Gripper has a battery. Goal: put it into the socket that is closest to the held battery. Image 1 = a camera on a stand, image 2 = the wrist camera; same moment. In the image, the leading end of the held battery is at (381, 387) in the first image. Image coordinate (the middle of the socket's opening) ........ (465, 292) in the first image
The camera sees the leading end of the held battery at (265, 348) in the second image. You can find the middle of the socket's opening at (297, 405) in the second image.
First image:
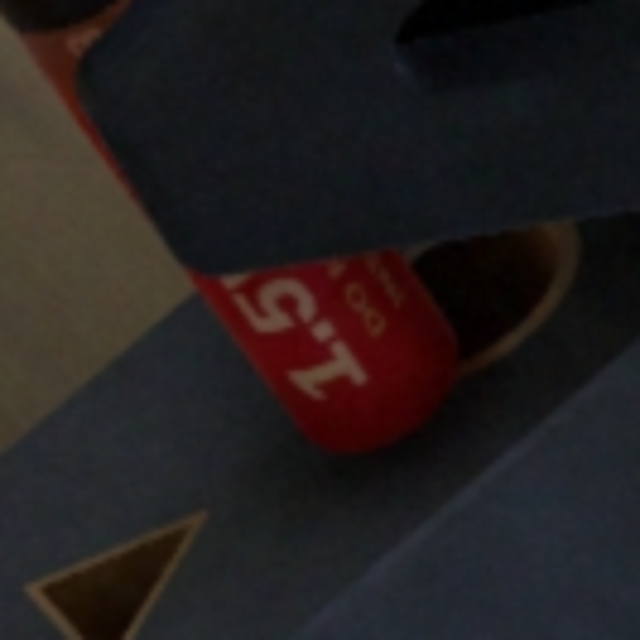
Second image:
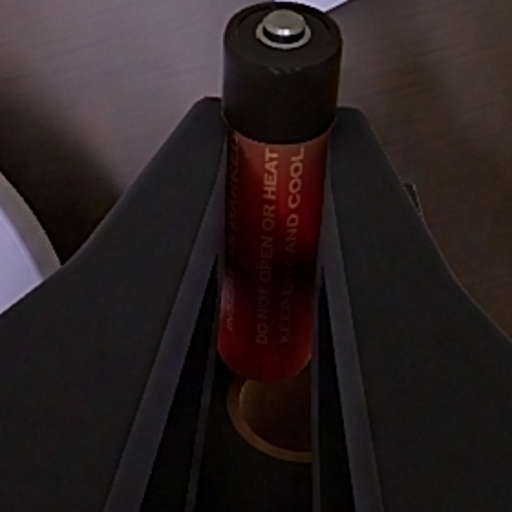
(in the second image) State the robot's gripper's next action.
Swing the battery's rear end 6° to the right, pivoting on its leading end. Shift the battery 4.8 mm to the right and 6.4 mm nearer to the camera. Then slide it straight in.
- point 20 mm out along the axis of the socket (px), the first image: (286, 42)
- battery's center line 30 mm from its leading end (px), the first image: (125, 23)
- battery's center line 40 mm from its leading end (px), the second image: (281, 61)
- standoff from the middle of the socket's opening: 0.6 mm
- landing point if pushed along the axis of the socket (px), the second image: (264, 352)
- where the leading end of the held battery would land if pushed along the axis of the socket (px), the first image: (387, 395)
